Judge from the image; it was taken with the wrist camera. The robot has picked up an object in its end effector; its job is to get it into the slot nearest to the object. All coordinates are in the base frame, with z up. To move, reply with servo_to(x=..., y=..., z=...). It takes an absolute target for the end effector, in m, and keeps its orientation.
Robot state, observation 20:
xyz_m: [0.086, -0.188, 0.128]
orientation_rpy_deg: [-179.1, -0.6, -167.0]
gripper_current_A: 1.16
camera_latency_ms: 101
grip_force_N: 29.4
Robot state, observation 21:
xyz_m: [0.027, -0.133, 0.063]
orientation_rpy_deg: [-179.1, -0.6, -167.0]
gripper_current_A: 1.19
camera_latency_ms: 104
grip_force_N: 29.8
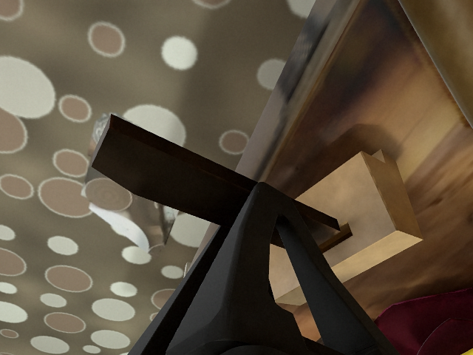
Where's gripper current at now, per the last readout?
1.19 A
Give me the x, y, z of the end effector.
[0.027, -0.133, 0.063]
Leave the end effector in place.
servo_to(x=0.027, y=-0.133, z=0.063)
